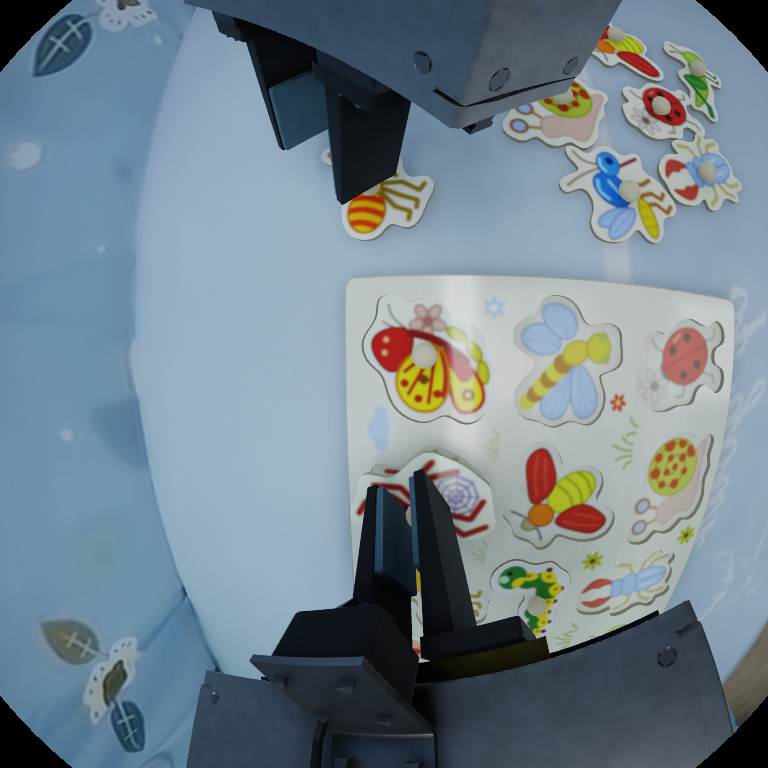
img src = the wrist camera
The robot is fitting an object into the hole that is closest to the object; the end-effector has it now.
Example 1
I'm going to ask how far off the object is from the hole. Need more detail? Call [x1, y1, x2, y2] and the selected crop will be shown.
[290, 370, 560, 640]
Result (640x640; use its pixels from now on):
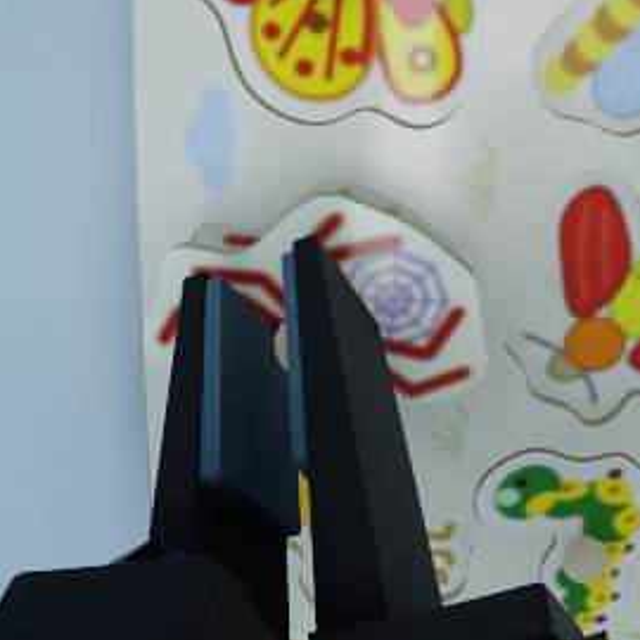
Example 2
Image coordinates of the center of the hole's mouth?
(318, 309)
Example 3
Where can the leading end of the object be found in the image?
(312, 340)
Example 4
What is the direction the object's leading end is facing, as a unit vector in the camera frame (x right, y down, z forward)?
[0.24, -0.12, 0.96]
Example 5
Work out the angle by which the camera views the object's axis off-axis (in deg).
29 degrees
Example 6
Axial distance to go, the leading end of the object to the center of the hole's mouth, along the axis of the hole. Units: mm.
25.1 mm
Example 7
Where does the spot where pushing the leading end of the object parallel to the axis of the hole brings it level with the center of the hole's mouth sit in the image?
(330, 287)
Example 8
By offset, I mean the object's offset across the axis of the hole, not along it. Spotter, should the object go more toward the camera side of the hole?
No
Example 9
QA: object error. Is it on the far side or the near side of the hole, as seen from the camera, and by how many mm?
Near side, 6.3 mm
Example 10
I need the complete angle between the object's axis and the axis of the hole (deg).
2 degrees
